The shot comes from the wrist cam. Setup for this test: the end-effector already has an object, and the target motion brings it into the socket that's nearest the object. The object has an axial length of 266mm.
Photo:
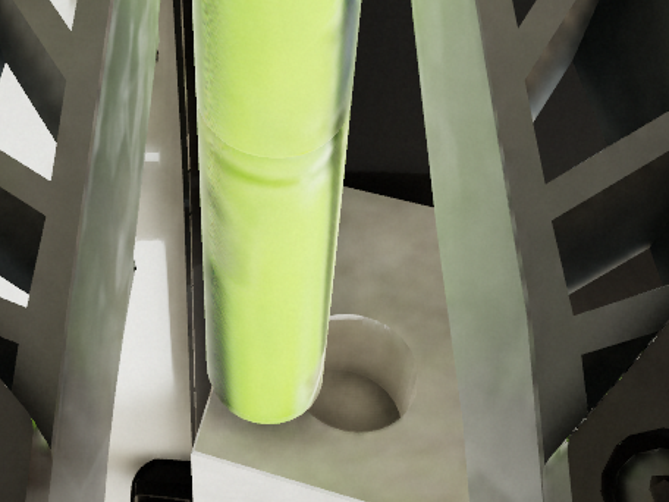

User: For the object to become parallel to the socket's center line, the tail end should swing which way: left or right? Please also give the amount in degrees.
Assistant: Right, 1°
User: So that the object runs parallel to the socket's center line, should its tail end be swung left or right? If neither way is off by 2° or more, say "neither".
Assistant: neither
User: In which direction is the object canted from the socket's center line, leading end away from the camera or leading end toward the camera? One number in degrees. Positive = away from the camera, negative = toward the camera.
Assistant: -4
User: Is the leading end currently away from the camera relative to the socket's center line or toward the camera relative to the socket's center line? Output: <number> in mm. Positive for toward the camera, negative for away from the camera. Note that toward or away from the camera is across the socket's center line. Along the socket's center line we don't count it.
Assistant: 5
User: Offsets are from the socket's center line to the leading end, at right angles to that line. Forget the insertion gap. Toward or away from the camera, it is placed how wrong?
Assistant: Too much toward the camera
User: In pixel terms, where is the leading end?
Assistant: (266, 376)
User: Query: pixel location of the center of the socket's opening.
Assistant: (352, 371)
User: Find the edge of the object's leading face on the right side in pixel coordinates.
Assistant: (322, 384)
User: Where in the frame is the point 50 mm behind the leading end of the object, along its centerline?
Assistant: (272, 197)
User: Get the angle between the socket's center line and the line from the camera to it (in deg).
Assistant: 25°
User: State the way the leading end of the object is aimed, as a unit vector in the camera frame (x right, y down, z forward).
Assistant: [0.09, 0.63, 0.77]
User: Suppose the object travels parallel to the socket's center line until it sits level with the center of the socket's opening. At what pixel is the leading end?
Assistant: (265, 384)
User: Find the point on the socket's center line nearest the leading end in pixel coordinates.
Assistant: (353, 363)
